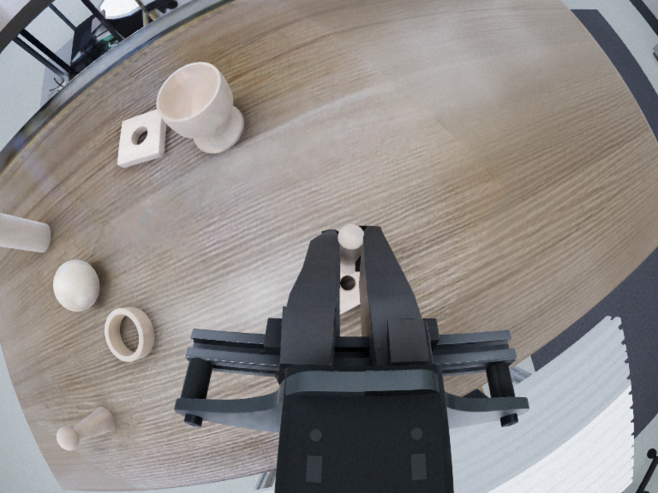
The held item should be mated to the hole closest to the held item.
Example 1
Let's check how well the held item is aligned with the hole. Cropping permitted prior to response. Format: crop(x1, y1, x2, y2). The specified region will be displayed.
crop(300, 220, 400, 320)
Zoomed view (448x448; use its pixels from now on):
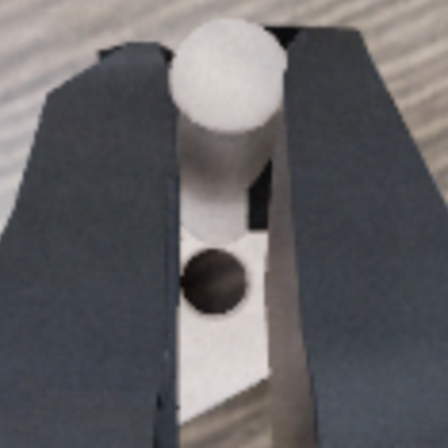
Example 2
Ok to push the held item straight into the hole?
Not yet. Tilt the held item's tail end 9 deg down in the image, pivoting on its leading end. Shift the held item 9 mm down in the image. Then push it straight in.
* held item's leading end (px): (218, 205)
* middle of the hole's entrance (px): (214, 282)
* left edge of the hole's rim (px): (177, 282)
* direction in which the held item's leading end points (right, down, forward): [0.05, 0.27, 0.96]
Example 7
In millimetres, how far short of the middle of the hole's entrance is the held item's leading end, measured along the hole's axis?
Unclear when looking along the axis: probably 29 to 48 mm. A side view would settle it.
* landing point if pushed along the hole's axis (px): (215, 218)
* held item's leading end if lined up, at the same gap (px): (217, 285)
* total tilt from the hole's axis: 9 deg
